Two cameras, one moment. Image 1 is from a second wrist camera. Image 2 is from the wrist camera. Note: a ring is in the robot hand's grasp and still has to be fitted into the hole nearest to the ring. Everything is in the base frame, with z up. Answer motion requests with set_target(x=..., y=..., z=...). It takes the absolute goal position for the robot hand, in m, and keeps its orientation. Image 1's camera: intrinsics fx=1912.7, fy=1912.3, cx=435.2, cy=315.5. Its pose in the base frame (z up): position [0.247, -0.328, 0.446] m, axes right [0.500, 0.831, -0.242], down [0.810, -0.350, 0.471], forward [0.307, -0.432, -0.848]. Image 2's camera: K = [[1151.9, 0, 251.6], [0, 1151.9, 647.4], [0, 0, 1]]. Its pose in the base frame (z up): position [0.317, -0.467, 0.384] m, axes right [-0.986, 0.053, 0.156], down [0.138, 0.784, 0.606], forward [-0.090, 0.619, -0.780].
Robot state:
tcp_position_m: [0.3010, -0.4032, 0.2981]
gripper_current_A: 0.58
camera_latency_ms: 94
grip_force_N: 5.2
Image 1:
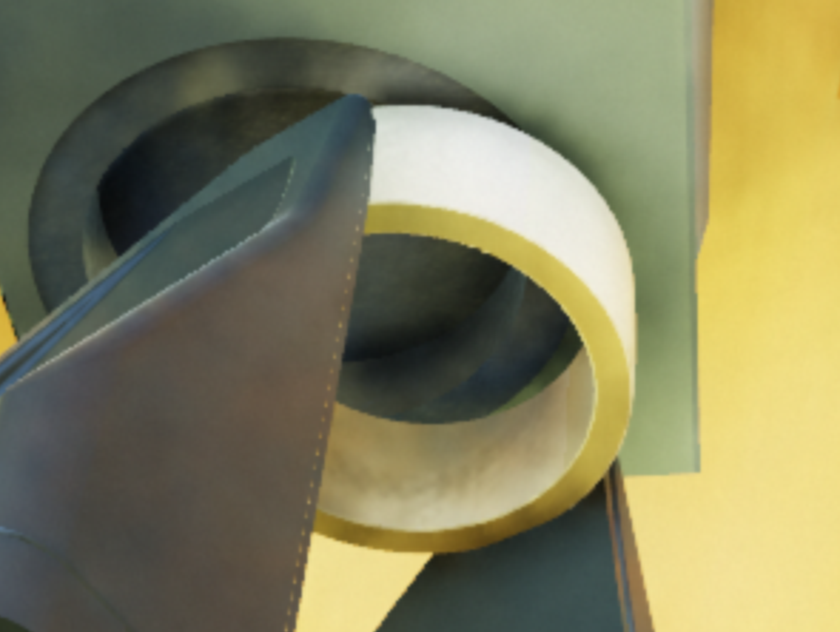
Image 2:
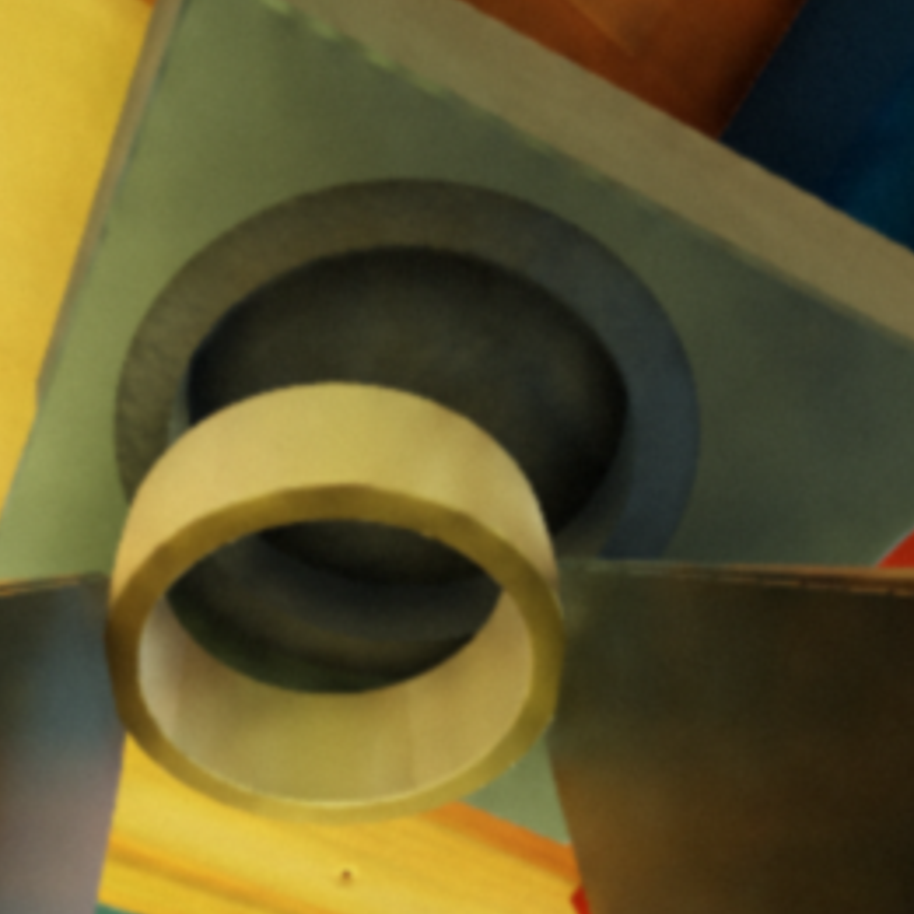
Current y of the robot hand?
-0.4032 m
